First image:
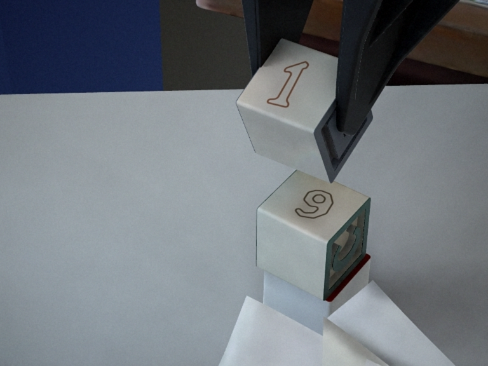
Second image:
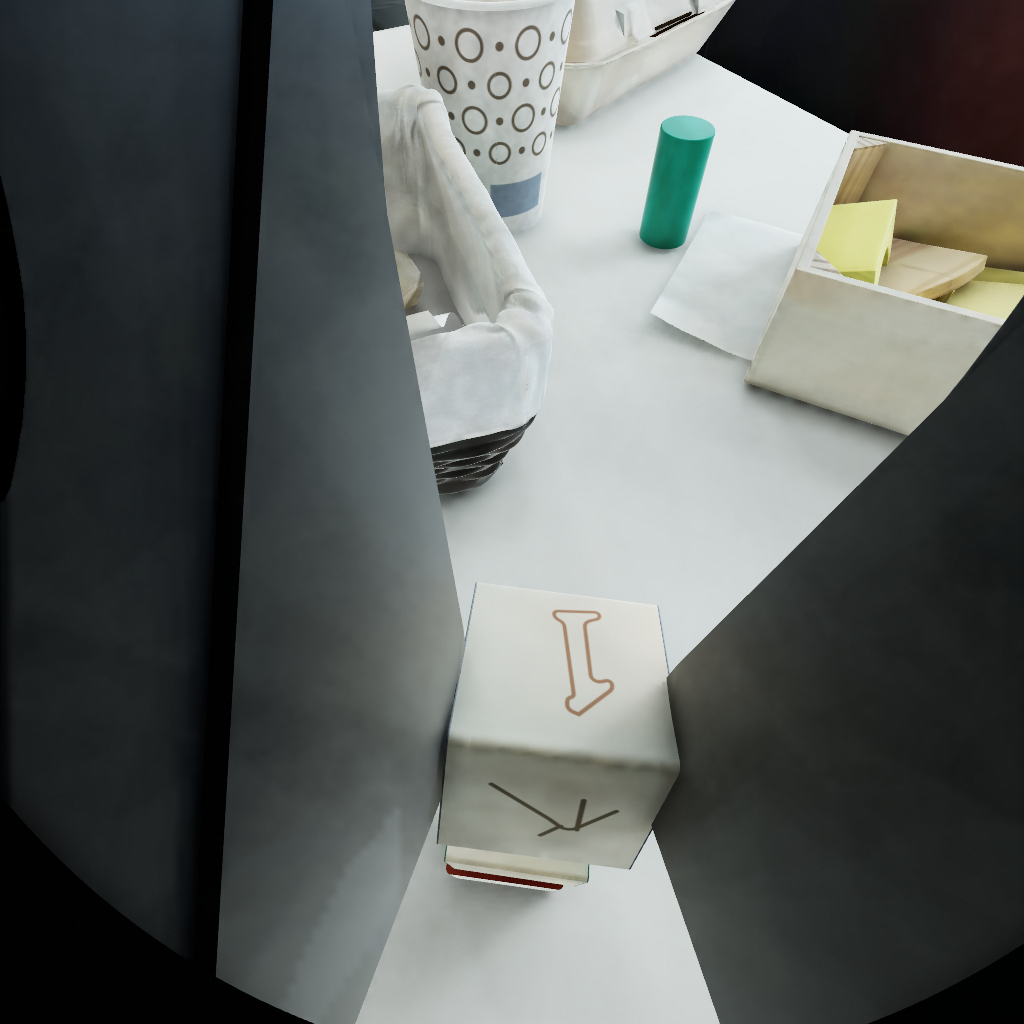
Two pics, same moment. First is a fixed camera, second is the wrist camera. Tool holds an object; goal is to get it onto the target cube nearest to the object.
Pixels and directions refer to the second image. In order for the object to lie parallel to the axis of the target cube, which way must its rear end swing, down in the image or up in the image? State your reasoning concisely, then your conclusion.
Lower end at (536, 770)
30 mm back along its center line: (560, 661)
If it were straight, that would be at (546, 729)
The difference has a component of 71.7 px up in the image
At about 7.16 px/mm, that's 71.7 / 7.16 = 10.0 mm
Its rear end leans asin(10.0 / 30) = 19° that way, so its lower end points down in the image
So: down
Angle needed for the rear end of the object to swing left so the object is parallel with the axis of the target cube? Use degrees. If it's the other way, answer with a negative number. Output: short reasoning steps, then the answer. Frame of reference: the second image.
Lower end at (536, 770)
30 mm back along its center line: (560, 661)
If it were straight, that would be at (546, 729)
The difference has a component of 17.4 px right
At about 7.11 px/mm, that's 17.4 / 7.11 = 2.4 mm
Its rear end leans asin(2.4 / 30) = 5° that way, so its lower end points left
So: 5
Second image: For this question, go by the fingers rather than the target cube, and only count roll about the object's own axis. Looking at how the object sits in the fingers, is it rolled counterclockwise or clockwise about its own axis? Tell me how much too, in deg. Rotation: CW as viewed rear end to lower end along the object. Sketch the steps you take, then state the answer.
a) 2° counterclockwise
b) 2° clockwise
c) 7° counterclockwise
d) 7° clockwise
Across its lower end, its midline runs from (451, 759) to (622, 781)
Square in the fingers, that would run from (451, 756) to (622, 783)
So it's rolled about 2° counterclockwise
So: a
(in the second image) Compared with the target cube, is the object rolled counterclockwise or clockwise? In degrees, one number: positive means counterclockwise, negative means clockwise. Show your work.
Across its lower end, its midline runs from (451, 759) to (622, 781)
Matched to the target cube, that would run from (451, 757) to (622, 783)
So it's rolled about 1° counterclockwise
So: 1
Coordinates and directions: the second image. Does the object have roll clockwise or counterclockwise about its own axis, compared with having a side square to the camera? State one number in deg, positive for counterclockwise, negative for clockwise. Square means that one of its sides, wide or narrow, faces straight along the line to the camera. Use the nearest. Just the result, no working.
9
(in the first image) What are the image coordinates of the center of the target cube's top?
(314, 202)
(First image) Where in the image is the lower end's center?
(314, 136)
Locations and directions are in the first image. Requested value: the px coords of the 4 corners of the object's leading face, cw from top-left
(299, 90), (374, 118), (331, 185), (255, 154)
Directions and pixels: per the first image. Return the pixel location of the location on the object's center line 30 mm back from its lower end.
(298, 85)
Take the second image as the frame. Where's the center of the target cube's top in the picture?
(523, 793)
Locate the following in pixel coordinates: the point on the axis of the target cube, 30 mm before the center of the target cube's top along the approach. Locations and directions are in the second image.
(528, 767)
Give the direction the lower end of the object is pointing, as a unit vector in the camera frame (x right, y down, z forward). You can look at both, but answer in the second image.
[-0.09, 0.80, 0.60]
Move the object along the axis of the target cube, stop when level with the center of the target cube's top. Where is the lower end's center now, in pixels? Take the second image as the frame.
(530, 795)
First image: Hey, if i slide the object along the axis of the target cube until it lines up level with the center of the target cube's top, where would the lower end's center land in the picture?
(310, 200)
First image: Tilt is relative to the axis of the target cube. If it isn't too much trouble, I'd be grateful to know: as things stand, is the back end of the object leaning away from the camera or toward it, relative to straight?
Toward
